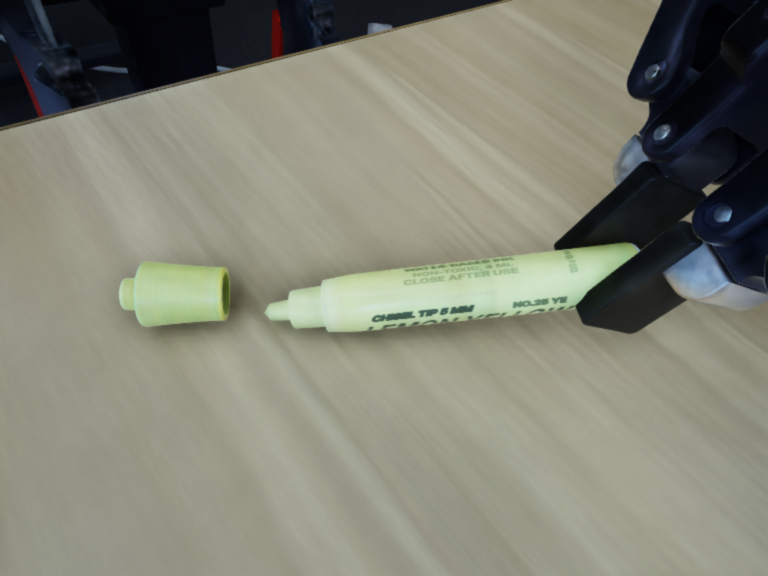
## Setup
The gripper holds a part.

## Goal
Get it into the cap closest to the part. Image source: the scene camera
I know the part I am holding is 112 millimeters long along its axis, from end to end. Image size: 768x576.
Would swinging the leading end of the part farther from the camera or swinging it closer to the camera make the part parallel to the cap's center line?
Closer
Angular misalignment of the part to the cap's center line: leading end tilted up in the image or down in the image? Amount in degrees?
6° down
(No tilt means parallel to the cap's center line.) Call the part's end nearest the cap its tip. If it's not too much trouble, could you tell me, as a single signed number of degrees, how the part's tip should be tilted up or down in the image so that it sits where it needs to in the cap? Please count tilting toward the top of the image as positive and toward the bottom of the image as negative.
+6°
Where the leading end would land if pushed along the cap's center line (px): (228, 313)
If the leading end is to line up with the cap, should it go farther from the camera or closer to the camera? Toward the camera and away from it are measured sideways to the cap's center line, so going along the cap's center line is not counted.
Closer
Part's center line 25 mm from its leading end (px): (345, 303)
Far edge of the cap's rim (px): (229, 294)
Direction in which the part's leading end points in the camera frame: [-0.99, 0.11, 0.03]
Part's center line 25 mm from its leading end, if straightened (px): (345, 311)
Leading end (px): (264, 312)
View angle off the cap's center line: 81°
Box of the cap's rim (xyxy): [222, 272, 229, 315]
